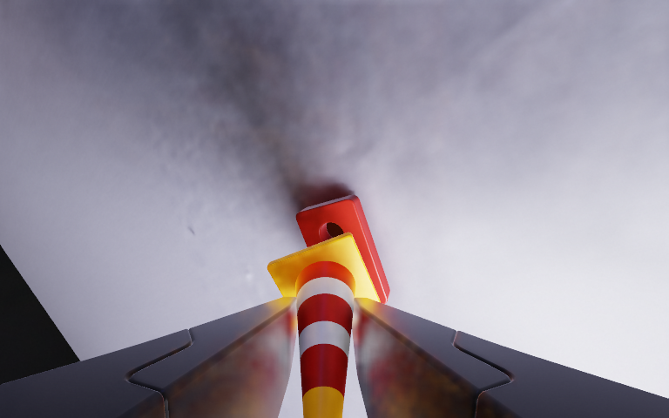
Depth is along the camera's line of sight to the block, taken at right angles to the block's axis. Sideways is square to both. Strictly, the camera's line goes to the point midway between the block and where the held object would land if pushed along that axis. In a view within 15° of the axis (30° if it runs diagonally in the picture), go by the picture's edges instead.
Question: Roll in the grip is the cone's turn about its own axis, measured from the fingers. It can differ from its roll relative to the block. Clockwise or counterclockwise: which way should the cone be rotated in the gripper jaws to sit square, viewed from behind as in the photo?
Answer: Clockwise
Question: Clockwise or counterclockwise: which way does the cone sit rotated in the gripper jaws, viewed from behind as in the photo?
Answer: Counterclockwise
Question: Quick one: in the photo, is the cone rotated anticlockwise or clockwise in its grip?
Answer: It's rotated anticlockwise in its grip.
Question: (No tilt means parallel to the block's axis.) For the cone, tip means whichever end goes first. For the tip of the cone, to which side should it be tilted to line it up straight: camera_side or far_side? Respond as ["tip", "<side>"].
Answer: ["tip", "camera_side"]
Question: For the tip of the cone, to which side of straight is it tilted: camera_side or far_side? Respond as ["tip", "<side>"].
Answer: ["tip", "far_side"]
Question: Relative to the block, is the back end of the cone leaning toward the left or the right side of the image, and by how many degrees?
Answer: Toward the right side, 19 degrees
